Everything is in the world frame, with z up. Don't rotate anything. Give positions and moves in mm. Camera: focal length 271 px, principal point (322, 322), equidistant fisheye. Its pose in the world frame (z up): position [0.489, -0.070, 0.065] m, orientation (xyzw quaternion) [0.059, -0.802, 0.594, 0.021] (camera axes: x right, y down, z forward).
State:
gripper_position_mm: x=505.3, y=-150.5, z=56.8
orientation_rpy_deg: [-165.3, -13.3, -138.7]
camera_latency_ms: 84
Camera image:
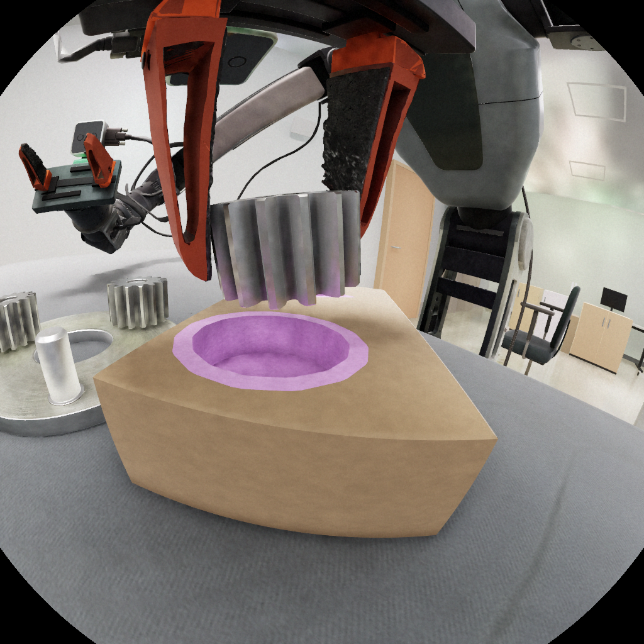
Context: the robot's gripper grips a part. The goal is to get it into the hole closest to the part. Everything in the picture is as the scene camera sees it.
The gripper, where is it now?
x=505.3, y=-150.5, z=56.8
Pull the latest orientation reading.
[-165.3, -13.3, -138.7]
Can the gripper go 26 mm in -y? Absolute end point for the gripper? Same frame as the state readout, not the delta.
x=505.3, y=-176.5, z=56.8
